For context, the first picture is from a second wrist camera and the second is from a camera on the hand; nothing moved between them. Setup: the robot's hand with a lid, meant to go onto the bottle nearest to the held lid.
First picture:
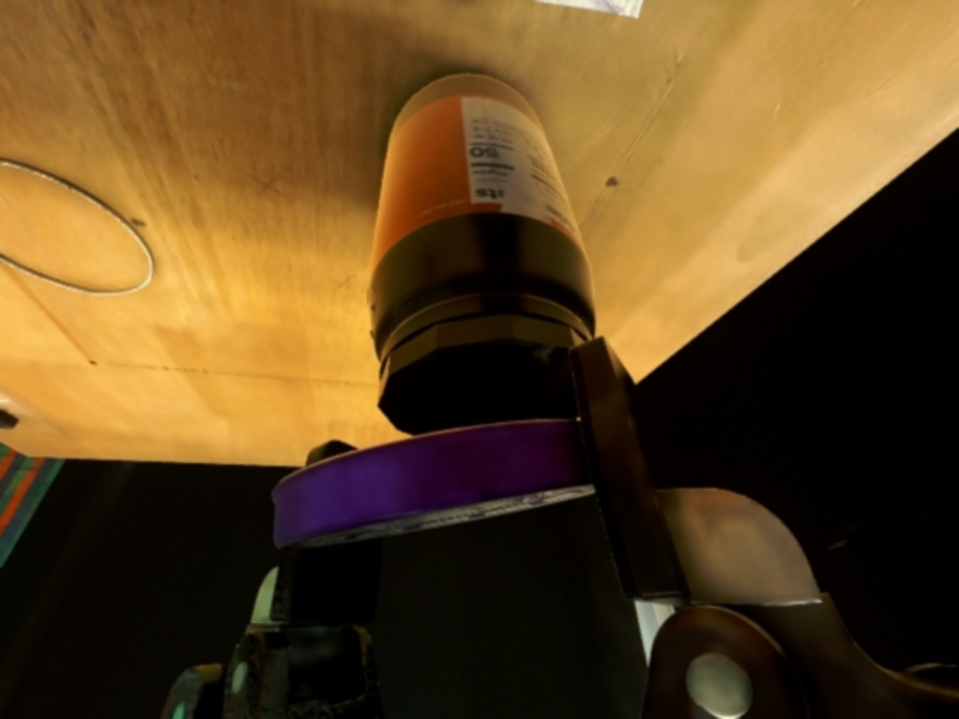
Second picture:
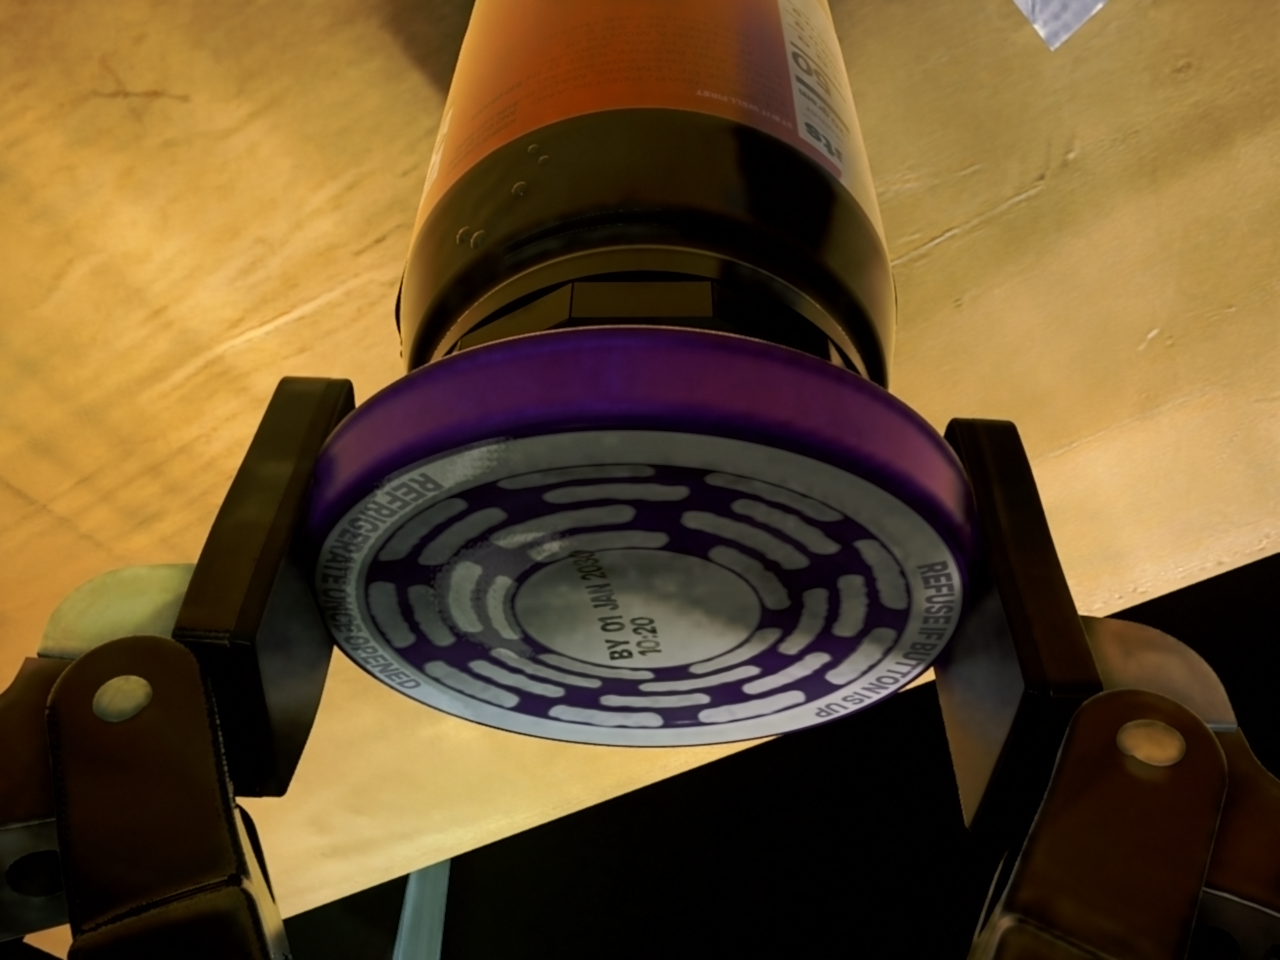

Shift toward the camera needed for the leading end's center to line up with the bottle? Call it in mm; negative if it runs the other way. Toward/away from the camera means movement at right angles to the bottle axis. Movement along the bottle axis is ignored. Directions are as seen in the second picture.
-16
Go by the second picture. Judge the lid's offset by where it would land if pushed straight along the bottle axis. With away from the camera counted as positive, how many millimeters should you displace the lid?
16 mm
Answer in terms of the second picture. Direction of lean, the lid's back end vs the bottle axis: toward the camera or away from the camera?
away
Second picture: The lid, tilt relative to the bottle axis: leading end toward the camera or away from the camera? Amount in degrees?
11° toward
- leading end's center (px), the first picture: [454, 470]
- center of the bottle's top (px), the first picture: [491, 406]
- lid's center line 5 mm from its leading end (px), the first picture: [457, 494]
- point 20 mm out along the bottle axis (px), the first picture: [499, 480]
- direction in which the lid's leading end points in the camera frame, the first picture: [-0.18, -0.89, 0.42]
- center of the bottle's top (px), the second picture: [646, 507]
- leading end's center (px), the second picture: [639, 541]
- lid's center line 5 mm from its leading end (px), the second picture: [638, 584]
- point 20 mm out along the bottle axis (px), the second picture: [645, 634]
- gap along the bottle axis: 21 mm
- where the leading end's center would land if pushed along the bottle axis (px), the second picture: [640, 410]
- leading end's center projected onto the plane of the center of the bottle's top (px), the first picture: [451, 385]
